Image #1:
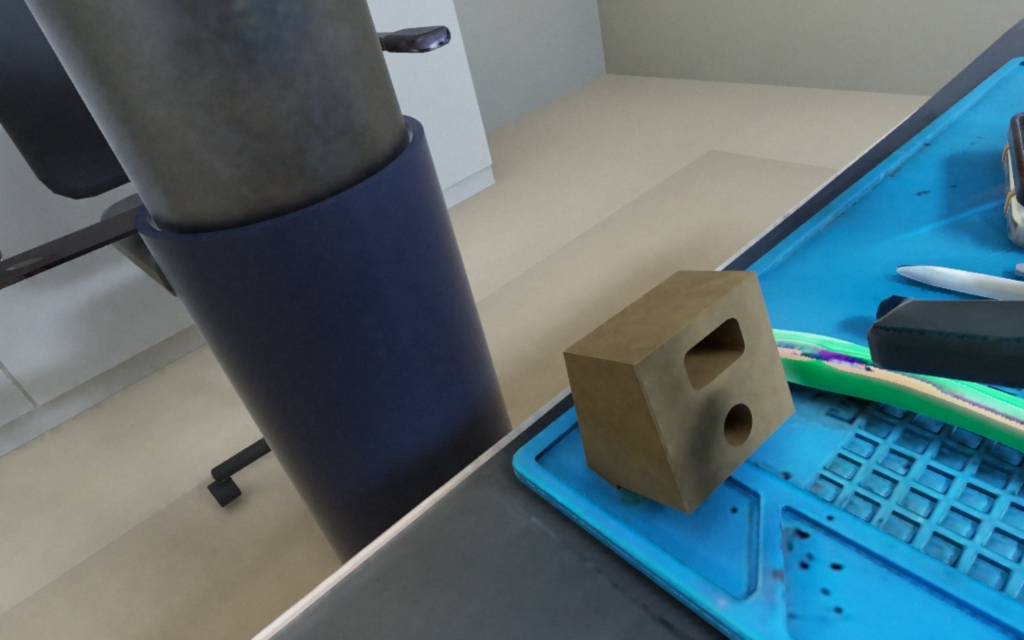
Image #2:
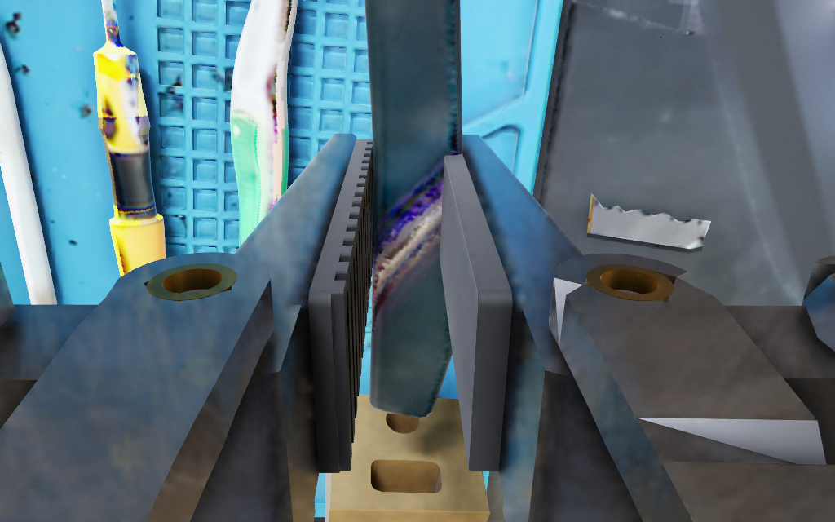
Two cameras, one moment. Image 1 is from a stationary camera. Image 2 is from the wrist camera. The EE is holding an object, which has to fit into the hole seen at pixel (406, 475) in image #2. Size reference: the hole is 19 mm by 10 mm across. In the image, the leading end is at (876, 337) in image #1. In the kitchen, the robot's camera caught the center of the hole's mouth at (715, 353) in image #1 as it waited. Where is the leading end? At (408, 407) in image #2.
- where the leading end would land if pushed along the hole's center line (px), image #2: (391, 492)
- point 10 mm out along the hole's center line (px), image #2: (411, 452)

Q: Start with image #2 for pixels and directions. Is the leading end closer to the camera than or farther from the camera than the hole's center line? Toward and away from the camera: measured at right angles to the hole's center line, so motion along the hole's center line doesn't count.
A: closer
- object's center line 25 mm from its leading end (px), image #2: (408, 324)
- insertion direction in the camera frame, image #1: [-0.54, -0.07, 0.84]

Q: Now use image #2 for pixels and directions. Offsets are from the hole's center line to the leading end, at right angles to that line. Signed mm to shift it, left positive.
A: -3 mm

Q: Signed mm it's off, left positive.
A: 3 mm
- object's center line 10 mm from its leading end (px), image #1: (942, 339)
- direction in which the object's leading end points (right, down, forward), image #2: [-0.01, 0.82, 0.58]
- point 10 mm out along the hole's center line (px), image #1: (754, 359)
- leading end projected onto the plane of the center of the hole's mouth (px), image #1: (720, 323)

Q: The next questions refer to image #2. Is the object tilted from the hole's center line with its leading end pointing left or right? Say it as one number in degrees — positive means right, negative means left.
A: +8

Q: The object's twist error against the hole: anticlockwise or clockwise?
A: The twist error is clockwise.

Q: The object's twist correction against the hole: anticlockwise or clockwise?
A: The twist correction is anticlockwise.
